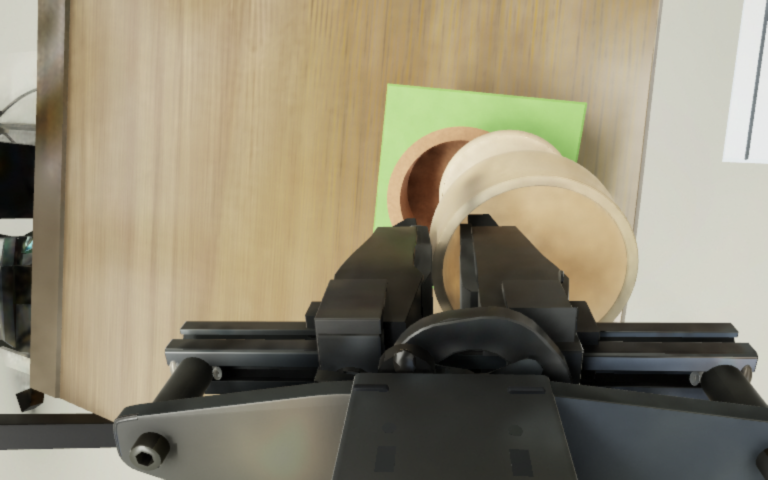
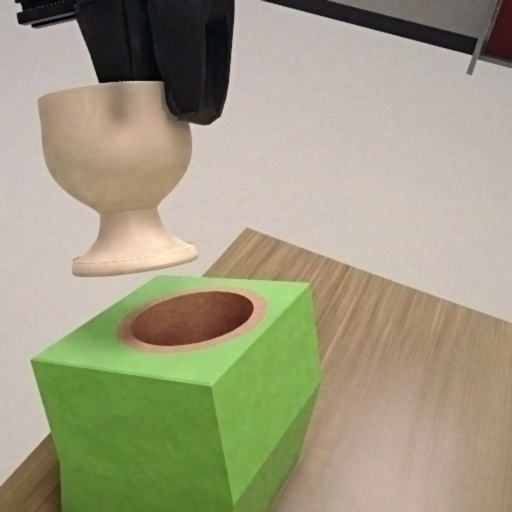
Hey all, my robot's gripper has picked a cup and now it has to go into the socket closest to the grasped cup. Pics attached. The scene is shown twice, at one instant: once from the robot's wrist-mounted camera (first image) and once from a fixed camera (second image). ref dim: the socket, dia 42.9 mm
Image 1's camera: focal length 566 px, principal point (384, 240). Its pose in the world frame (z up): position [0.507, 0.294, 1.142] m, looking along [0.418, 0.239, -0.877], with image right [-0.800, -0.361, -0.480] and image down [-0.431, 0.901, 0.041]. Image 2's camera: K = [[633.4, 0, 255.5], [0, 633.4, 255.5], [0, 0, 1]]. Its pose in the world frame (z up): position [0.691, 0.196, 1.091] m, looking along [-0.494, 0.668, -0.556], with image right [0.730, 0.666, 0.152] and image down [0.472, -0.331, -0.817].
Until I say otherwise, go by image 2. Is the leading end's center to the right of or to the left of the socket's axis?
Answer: left
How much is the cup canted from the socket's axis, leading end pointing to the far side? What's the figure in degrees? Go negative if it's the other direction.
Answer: -11
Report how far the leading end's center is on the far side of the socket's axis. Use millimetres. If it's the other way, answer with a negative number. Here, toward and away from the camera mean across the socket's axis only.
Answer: 4
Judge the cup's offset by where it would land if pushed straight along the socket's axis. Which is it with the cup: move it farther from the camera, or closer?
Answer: Move it closer to the camera, 4 mm.
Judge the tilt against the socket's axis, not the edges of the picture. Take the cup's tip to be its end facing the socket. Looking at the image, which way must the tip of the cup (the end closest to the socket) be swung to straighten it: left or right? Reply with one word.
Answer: right
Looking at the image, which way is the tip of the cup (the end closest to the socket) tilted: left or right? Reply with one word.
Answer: left
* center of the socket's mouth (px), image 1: (458, 200)
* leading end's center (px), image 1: (504, 194)
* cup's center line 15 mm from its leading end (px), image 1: (510, 210)
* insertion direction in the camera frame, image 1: [0.14, -0.20, 0.97]
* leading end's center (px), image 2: (136, 265)
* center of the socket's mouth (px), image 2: (192, 316)
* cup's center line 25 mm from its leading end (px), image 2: (126, 191)
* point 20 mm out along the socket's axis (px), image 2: (182, 262)
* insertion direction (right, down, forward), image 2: [0.14, 0.94, 0.32]
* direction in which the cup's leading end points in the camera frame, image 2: [0.12, 0.99, 0.12]
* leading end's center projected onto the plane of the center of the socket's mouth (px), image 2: (148, 321)
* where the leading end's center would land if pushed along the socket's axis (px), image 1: (500, 187)
